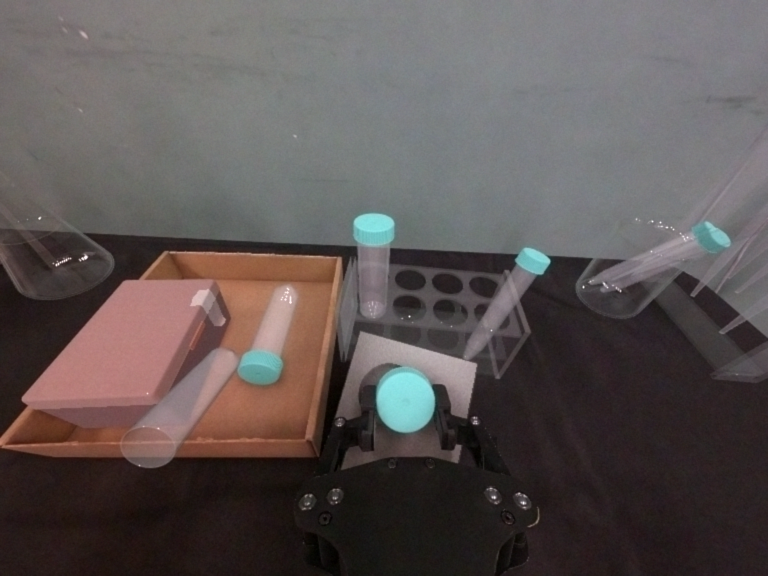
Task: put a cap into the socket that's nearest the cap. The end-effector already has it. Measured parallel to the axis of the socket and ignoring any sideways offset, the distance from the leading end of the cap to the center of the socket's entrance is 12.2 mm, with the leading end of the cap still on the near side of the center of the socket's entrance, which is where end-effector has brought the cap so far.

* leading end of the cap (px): [404, 396]
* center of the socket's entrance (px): [389, 394]
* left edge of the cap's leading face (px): [375, 395]
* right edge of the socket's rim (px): [419, 394]
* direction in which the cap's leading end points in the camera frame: [0.00, 0.09, 1.00]
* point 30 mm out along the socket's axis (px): [390, 403]
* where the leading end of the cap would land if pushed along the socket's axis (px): [402, 393]
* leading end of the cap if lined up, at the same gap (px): [389, 397]
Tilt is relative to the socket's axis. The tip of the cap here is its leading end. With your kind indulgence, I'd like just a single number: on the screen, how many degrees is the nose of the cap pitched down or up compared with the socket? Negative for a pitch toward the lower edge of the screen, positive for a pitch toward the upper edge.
+7°
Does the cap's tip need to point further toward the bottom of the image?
Yes
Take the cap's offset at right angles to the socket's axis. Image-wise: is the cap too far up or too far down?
Too far up
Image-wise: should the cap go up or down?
Down
